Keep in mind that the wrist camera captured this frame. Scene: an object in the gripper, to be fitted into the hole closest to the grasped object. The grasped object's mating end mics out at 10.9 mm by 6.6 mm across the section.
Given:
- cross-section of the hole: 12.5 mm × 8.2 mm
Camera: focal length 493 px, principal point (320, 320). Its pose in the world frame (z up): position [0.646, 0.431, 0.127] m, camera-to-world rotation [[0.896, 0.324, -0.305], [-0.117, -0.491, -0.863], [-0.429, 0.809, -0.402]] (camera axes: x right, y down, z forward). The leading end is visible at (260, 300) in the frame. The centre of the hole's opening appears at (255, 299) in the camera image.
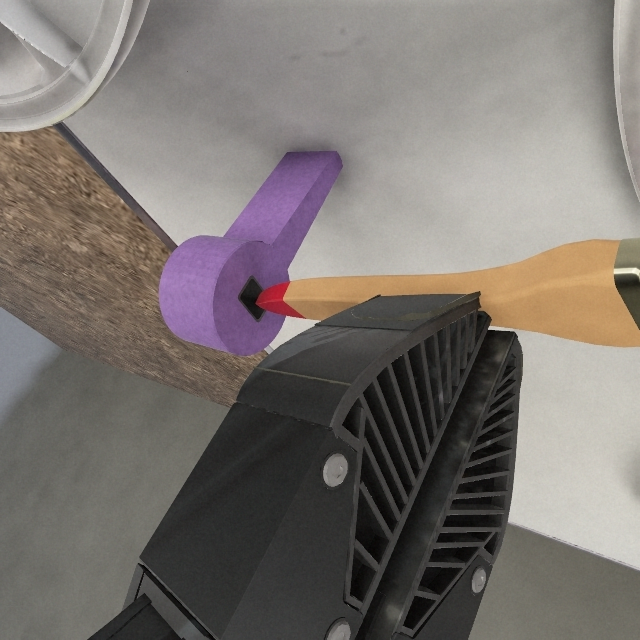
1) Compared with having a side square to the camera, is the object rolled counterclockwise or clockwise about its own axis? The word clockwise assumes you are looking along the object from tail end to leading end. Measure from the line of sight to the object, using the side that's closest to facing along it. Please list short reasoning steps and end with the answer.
Across its leading end, its midline runs from (257, 306) to (263, 294)
Square to the camera, that would run from (260, 307) to (260, 293)
So it's rolled about 32° clockwise
Final answer: clockwise
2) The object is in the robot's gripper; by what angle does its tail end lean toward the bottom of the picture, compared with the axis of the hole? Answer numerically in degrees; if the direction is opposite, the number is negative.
-6
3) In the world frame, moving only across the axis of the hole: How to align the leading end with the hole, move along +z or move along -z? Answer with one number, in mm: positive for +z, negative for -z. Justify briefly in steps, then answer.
Move toward the bottom of the picture ≈ -0.1 mm, along [0.15, -0.47, 0.87]
Move to the far side ≈ 0.1 mm, along [0.25, -0.83, -0.50]
z: -0.1 × 0.87 + 0.1 × -0.5 = -0.1 mm
Final answer: -0.1
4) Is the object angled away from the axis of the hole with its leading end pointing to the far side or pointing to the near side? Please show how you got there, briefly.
If it were straight, the object would be seen about 50° from end-on
It's seen about 34° from end-on
Its tail end leans 50 - 34 = 16° to the near side, so its leading end points to the far side
Final answer: far side
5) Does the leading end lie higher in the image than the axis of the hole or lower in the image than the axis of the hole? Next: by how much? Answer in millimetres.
0.1 mm lower
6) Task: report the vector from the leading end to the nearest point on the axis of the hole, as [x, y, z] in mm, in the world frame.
[0.0, 0.0, -0.1]
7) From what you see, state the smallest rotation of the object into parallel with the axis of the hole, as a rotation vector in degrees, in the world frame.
[-1, 2, -17]
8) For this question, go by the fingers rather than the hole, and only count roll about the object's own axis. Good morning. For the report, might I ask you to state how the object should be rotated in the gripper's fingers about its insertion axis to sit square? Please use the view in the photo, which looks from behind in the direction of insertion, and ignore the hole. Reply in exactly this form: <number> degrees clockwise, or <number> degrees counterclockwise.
7 degrees clockwise
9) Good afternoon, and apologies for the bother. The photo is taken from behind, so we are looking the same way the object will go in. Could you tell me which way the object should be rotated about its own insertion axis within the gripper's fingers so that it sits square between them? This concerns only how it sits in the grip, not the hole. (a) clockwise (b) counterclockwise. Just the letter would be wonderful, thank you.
a
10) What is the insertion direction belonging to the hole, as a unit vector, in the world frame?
[-0.96, -0.29, 0.00]
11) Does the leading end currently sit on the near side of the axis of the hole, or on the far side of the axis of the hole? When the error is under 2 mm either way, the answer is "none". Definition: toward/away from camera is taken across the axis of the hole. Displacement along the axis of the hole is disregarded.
none
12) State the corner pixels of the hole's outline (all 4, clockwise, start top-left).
(252, 277), (269, 300), (258, 320), (239, 297)
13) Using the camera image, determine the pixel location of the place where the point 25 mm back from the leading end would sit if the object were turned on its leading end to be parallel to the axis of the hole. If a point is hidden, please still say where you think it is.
(326, 313)
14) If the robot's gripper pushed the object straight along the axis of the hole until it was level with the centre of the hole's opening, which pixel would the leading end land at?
(255, 299)
